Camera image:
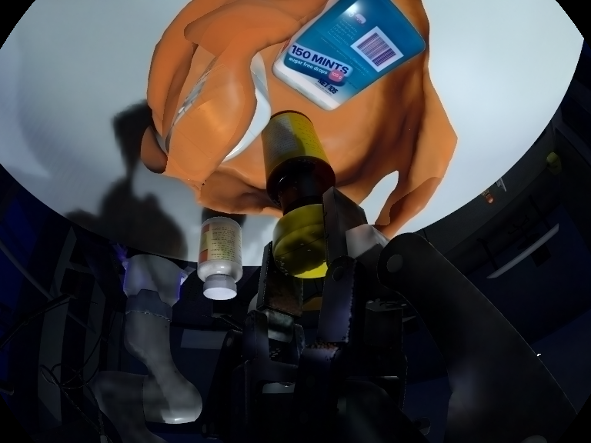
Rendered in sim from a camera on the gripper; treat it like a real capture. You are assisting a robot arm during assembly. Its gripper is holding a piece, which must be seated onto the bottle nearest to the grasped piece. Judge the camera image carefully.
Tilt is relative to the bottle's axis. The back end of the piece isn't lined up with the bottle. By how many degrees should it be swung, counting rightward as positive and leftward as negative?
+2°

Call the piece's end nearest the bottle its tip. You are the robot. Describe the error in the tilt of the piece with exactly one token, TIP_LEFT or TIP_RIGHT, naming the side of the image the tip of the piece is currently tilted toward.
TIP_RIGHT

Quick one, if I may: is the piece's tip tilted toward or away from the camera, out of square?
Away

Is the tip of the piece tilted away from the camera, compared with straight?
Yes

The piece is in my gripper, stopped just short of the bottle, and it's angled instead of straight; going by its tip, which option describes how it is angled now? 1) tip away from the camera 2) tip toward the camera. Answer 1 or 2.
1

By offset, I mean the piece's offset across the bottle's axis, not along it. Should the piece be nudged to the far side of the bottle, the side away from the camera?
Yes

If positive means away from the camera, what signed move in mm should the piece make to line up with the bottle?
+22 mm

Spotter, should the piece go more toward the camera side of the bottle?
No
